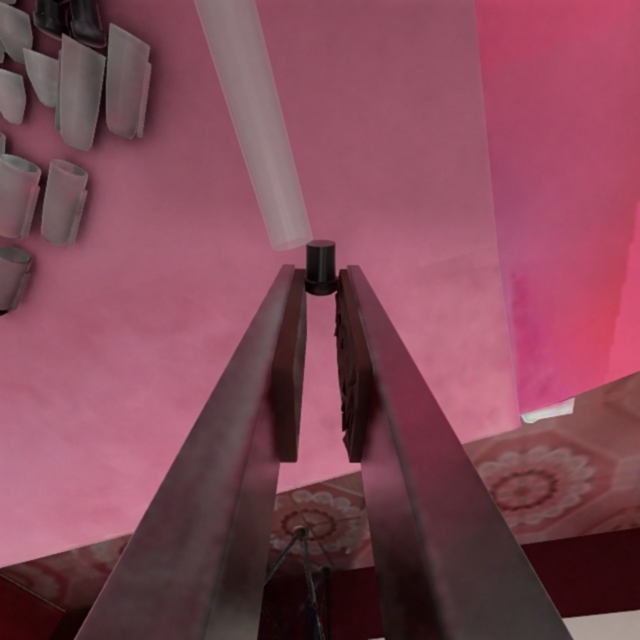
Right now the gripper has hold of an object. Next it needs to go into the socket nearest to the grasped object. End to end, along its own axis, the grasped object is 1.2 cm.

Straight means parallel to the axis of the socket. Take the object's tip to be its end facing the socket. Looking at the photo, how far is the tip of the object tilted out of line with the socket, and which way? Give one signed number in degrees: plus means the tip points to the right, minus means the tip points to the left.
13°
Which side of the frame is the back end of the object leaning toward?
Left
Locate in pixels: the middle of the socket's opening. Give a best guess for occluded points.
(292, 243)
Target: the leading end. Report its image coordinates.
(320, 243)
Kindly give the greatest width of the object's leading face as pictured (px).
30 px
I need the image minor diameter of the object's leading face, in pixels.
7 px
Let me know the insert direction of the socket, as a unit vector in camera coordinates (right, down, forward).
[-0.23, -0.85, -0.47]
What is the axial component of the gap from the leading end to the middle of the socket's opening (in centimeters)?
0.15 cm
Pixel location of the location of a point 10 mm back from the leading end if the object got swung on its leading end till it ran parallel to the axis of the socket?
(329, 282)
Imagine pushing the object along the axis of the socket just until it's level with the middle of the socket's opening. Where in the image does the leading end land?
(319, 236)
